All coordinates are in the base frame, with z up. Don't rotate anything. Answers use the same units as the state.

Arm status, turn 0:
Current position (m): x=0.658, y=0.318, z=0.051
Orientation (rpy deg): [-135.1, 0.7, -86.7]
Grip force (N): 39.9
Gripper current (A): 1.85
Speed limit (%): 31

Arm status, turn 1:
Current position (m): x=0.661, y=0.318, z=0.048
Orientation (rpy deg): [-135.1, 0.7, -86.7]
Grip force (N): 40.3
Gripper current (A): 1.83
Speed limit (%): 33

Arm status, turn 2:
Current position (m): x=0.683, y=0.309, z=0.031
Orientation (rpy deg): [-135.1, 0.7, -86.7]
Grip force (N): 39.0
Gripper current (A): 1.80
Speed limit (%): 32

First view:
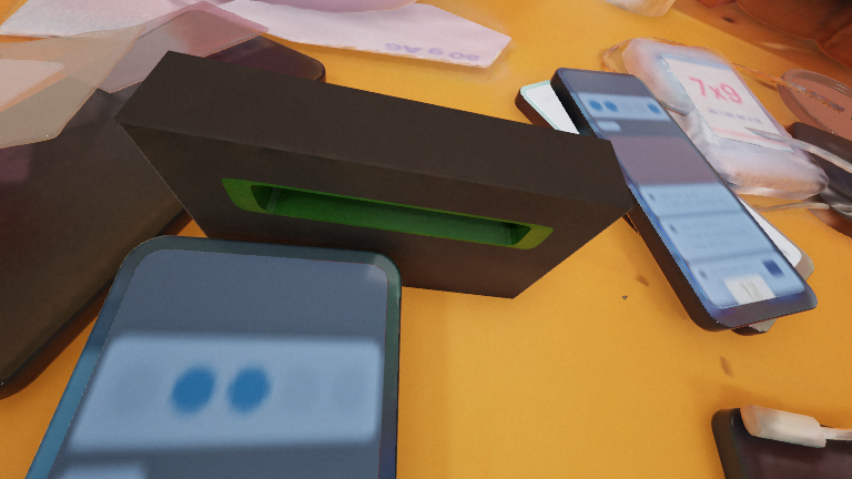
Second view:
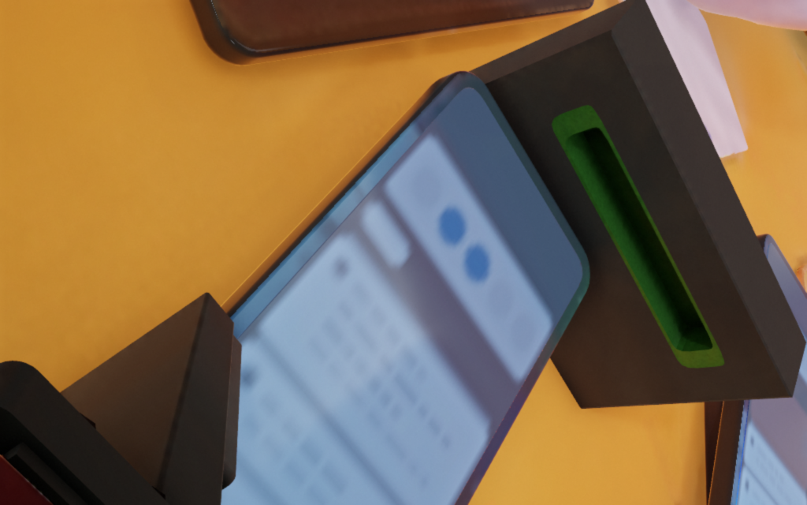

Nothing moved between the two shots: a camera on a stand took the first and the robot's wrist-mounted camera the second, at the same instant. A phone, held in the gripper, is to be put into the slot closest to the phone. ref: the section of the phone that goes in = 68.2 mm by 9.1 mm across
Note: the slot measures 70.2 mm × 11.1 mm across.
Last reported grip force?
39.0 N
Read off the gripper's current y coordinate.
0.309 m
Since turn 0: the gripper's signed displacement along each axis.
x=0.025, y=-0.009, z=-0.020
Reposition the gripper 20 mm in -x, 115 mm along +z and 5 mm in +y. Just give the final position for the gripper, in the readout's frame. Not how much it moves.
x=0.663, y=0.314, z=0.146
